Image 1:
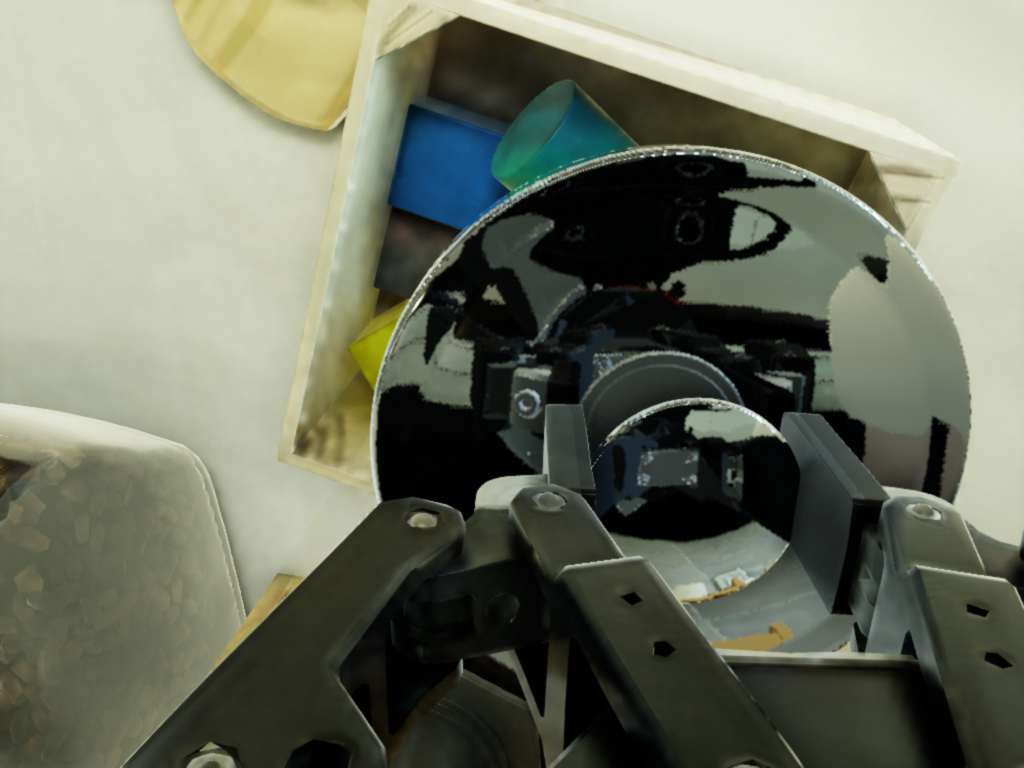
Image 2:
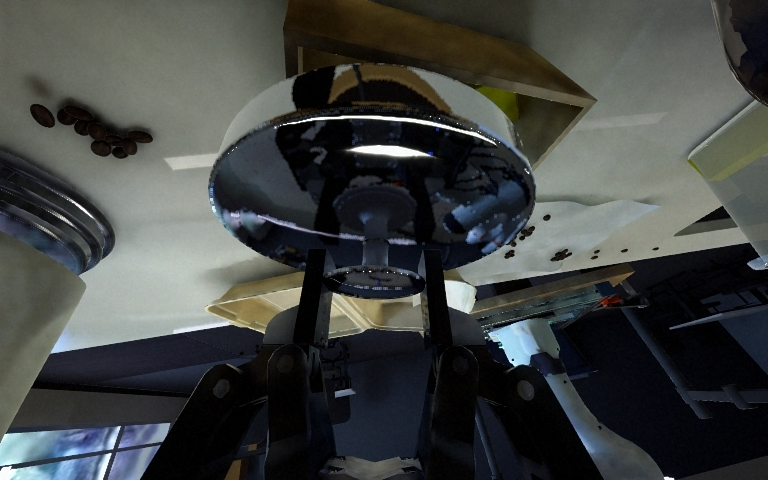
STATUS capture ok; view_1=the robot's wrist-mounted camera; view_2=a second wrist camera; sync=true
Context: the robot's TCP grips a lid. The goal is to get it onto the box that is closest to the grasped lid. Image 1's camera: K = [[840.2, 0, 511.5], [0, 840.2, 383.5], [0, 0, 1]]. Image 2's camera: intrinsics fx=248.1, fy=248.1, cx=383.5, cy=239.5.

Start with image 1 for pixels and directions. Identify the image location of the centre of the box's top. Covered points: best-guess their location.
(567, 333)
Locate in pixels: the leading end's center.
(656, 430)
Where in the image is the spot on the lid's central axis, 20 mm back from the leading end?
(671, 464)
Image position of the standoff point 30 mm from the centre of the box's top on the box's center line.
(550, 385)
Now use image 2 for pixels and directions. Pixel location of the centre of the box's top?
(413, 197)
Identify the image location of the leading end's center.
(375, 206)
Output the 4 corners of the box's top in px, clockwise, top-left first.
(278, 24), (599, 99), (459, 255), (296, 258)
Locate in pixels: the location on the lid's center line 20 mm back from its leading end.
(375, 244)
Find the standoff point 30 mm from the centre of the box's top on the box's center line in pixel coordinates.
(427, 240)
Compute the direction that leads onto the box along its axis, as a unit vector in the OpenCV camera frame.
[-0.17, -0.82, 0.55]
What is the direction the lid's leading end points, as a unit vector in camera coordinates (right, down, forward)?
[0.00, -0.90, 0.44]
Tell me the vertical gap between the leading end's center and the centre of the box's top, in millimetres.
16.6
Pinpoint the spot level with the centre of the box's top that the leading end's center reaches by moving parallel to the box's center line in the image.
(371, 182)
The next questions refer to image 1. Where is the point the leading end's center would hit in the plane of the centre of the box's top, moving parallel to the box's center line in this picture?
(658, 399)
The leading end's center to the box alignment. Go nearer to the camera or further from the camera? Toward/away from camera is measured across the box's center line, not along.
nearer
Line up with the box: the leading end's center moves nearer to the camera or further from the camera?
nearer
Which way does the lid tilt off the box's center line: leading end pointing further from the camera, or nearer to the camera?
further
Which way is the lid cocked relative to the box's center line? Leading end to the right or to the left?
left
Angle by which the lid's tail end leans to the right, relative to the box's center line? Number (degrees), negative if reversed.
9
